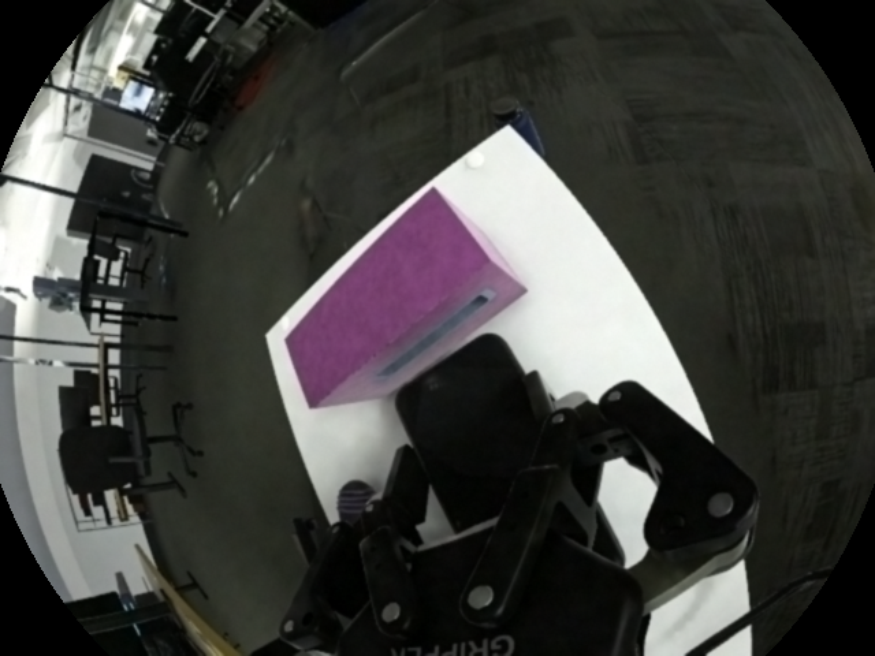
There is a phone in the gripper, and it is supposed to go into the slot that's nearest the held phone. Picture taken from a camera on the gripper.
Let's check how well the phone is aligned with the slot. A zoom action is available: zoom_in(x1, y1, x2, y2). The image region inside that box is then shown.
zoom_in(320, 260, 620, 560)
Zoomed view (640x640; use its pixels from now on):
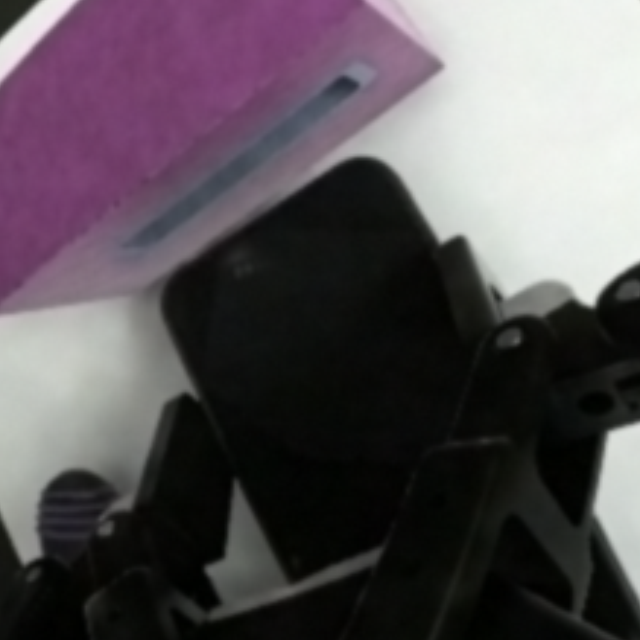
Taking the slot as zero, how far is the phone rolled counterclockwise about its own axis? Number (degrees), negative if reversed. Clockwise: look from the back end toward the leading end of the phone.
-7.4
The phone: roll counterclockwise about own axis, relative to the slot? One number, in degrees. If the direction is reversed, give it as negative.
-7.4
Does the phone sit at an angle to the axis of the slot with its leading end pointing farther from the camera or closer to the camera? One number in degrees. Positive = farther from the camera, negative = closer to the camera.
6.5
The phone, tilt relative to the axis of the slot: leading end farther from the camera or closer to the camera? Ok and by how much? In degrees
6.5° farther
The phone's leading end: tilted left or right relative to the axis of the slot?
Right
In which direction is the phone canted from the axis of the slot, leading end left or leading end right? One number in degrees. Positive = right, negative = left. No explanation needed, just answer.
2.3
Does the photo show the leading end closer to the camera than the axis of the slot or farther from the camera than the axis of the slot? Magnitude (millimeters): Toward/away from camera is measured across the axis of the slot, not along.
Hard to tell from this view: somewhere between 2.0 mm closer and 8.0 mm farther. I'd look again from closer, or from another side.
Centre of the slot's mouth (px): [235, 170]
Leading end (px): [261, 220]
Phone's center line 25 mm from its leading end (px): [308, 310]
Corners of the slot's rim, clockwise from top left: [118, 248], [342, 74], [364, 84], [152, 246]
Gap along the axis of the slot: 12.5 mm
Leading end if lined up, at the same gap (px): [260, 214]
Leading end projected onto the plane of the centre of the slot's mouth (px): [237, 177]
